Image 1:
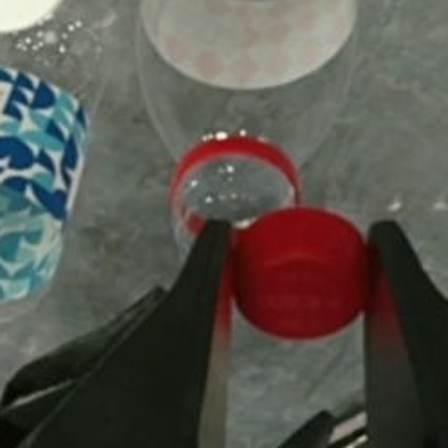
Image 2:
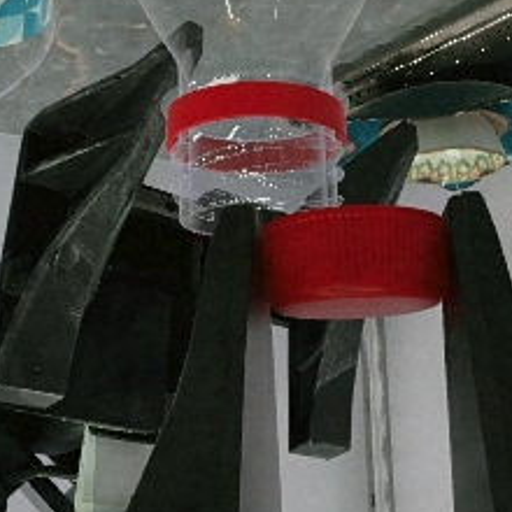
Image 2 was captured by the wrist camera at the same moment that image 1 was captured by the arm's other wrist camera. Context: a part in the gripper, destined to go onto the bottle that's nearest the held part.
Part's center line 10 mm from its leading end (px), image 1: (300, 291)
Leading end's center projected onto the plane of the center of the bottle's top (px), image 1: (300, 253)
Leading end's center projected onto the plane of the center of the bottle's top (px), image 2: (353, 221)
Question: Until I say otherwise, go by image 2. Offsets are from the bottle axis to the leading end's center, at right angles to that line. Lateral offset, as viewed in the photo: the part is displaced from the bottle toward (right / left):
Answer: Right
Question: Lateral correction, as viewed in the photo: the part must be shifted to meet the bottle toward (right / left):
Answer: Left
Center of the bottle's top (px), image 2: (259, 220)
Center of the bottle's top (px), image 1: (232, 239)
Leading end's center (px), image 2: (354, 227)
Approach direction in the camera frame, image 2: [-0.06, -0.96, 0.27]
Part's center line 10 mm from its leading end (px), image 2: (357, 291)
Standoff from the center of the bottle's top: 1.1 mm
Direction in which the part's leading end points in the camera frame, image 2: [-0.05, -0.96, 0.27]
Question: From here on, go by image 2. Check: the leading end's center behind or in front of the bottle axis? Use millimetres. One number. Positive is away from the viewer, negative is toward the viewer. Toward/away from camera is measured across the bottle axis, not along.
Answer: 2.8
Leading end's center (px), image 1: (300, 257)
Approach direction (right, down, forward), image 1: [-0.04, -0.72, 0.69]
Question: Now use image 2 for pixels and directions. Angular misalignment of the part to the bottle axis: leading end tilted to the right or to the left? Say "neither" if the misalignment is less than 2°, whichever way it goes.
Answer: neither
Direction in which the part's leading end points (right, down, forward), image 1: [-0.03, -0.72, 0.69]
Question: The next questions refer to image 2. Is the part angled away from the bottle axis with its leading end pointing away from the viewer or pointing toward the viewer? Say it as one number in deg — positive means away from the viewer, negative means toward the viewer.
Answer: 0
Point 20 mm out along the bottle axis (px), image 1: (228, 310)
